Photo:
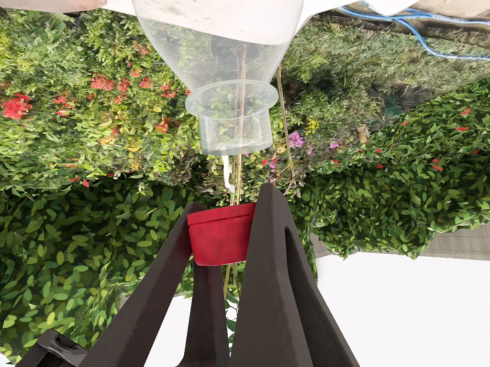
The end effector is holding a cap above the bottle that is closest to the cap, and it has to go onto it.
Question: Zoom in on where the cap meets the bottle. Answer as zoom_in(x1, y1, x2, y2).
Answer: zoom_in(140, 130, 310, 300)
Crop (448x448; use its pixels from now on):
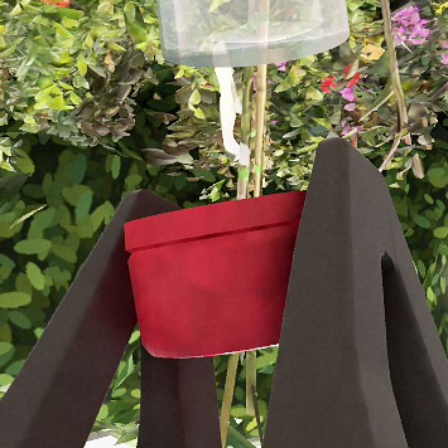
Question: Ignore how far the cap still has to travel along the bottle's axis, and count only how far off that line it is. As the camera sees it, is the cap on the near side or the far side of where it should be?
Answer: the far side
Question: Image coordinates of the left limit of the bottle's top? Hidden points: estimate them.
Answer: (161, 57)
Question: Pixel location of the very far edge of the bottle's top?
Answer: (256, 65)
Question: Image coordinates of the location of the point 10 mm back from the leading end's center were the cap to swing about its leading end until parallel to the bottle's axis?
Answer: (245, 277)
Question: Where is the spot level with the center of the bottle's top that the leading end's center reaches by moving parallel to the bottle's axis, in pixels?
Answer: (221, 63)
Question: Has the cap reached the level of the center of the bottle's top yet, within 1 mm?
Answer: No
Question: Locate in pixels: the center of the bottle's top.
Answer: (256, 46)
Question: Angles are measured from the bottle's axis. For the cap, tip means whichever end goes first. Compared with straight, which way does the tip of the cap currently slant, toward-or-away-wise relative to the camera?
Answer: Away from the camera
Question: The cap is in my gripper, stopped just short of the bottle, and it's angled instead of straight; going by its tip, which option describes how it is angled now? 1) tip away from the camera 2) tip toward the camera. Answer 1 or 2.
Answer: 1
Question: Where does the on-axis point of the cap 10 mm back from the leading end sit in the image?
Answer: (248, 277)
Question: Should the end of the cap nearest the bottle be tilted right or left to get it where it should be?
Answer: right
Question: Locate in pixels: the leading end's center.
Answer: (237, 206)
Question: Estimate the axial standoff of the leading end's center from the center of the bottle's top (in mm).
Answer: 20.7
